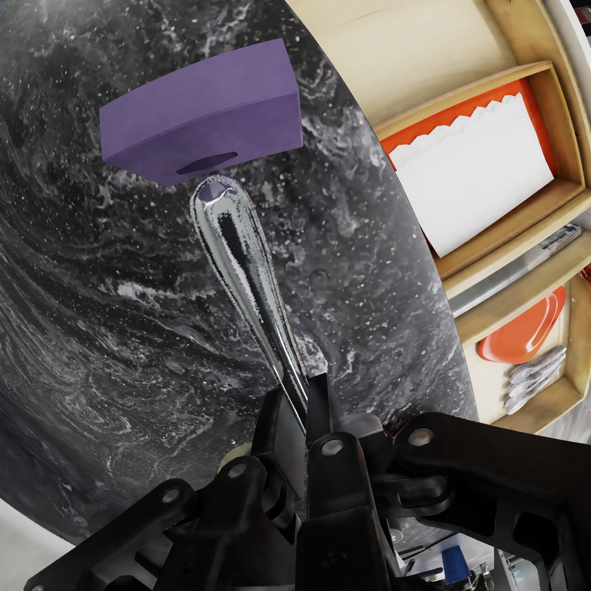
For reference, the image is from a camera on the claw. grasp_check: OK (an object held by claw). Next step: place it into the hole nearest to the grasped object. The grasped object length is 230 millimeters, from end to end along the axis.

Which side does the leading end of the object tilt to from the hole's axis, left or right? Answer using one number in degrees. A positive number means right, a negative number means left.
-9

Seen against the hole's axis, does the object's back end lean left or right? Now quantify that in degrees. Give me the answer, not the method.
right, 9°

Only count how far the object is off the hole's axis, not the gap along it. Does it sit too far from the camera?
No.

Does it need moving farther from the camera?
Yes.

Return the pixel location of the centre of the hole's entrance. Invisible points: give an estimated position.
(206, 163)

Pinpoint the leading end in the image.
(207, 176)

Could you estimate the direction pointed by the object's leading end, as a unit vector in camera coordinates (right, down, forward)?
[-0.38, -0.91, -0.16]

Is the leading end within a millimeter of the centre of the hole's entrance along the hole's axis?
no

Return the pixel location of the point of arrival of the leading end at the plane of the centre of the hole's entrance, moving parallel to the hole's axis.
(203, 157)
